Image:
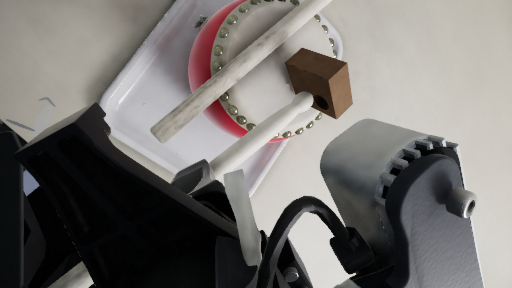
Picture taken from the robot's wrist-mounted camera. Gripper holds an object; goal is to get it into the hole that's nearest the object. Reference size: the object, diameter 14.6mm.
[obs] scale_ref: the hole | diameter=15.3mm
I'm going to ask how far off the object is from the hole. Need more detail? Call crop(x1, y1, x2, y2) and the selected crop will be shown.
crop(250, 70, 350, 170)
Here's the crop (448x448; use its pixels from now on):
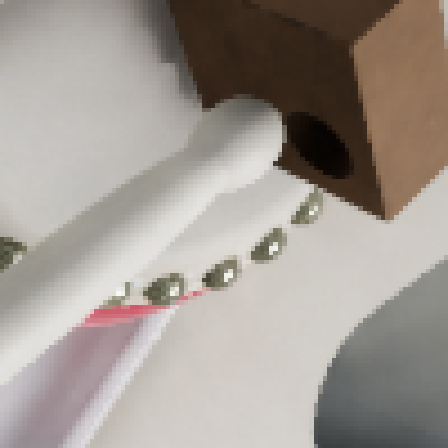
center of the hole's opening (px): (318, 145)
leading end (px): (272, 113)
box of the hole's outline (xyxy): [285, 111, 352, 179]
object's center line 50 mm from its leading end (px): (64, 277)
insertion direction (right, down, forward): [0.71, -0.67, 0.22]
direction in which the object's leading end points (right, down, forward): [0.74, -0.59, 0.33]
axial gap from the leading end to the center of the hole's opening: 0.002 m
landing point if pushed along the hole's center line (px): (281, 104)
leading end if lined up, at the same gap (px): (309, 154)
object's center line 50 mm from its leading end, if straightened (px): (71, 302)
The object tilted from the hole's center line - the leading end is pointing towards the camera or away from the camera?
away
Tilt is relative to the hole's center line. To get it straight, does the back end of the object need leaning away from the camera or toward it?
Away from the camera
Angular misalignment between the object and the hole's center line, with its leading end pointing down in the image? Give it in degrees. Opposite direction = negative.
4
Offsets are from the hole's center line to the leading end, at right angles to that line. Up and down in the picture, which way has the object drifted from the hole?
Up
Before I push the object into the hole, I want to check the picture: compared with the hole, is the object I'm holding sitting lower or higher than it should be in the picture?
higher
